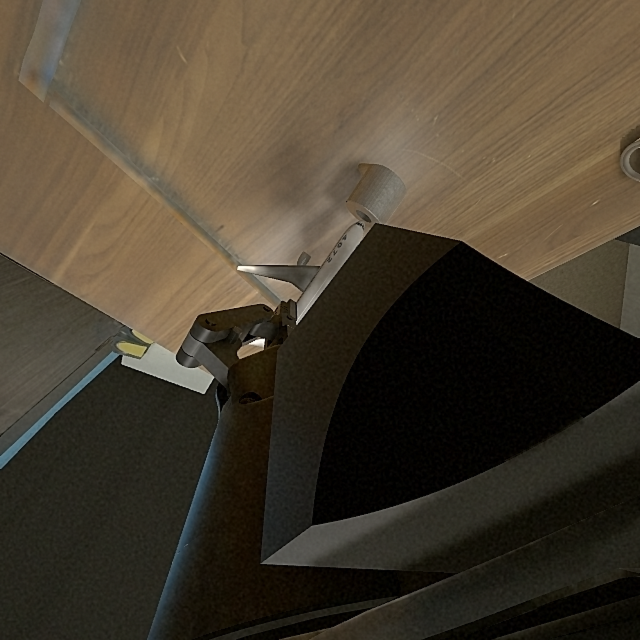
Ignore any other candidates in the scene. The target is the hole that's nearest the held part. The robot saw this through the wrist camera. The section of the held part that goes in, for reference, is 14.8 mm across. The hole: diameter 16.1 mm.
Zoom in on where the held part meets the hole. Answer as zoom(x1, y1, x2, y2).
zoom(290, 190, 390, 290)
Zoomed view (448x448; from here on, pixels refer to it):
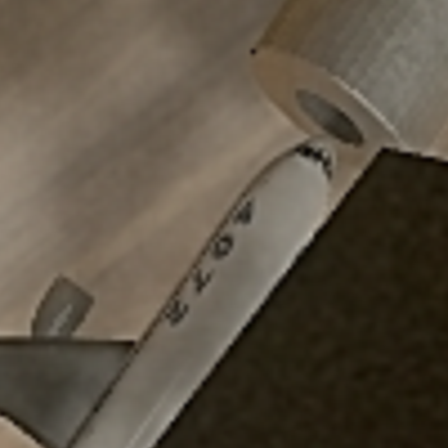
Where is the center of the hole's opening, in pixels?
x=329, y=118
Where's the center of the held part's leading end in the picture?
x=328, y=138
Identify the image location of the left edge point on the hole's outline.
x=295, y=92
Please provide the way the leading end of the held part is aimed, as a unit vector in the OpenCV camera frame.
[0.57, -0.80, -0.16]
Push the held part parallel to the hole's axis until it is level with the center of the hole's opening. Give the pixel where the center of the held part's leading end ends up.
x=337, y=125
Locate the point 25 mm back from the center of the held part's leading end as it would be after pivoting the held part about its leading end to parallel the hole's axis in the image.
x=249, y=252
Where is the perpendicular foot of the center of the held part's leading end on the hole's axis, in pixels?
x=320, y=131
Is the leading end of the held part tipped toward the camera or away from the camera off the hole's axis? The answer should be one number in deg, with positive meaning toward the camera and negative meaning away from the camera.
-2.5
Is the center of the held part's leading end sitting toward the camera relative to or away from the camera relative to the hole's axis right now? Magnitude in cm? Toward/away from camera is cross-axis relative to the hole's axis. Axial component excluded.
Hard to tell from this view: somewhere between 0.60 cm toward and 0.60 cm away. I'd look again from closer, or from another side.
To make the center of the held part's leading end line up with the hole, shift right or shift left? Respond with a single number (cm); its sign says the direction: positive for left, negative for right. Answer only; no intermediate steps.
0.19
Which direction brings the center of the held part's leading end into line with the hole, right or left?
left
